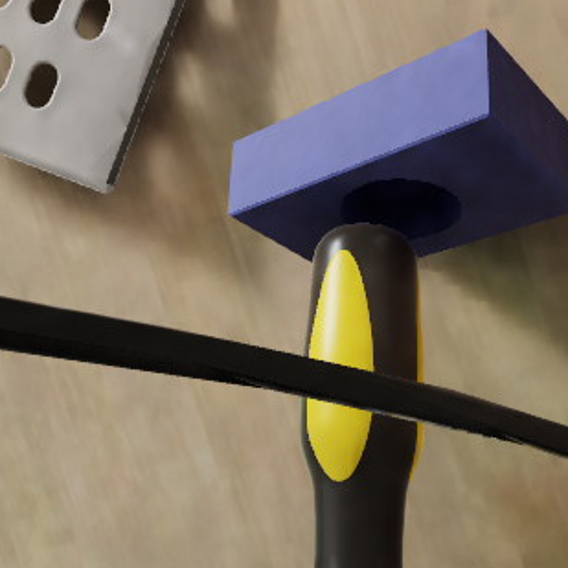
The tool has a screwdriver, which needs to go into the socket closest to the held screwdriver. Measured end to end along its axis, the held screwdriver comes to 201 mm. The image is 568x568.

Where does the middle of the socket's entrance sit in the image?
(400, 211)
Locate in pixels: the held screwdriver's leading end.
(365, 232)
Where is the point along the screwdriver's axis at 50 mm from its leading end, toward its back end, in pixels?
(360, 443)
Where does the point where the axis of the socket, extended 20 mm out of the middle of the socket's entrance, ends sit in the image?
(399, 289)
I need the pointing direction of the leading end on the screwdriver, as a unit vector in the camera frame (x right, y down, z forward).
[0.03, -0.97, 0.26]
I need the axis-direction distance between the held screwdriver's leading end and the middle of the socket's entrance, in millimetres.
5 mm
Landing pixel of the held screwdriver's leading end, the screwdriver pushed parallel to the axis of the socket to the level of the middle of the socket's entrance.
(365, 214)
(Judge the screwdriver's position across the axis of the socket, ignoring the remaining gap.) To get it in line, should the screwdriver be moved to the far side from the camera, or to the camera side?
To the camera side, 2 mm.
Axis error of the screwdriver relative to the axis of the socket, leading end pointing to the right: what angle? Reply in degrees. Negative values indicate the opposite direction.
0
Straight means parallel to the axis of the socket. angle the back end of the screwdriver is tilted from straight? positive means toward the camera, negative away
-5°
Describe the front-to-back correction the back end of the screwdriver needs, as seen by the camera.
Leaning toward the camera
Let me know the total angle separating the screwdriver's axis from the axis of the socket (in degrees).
5°
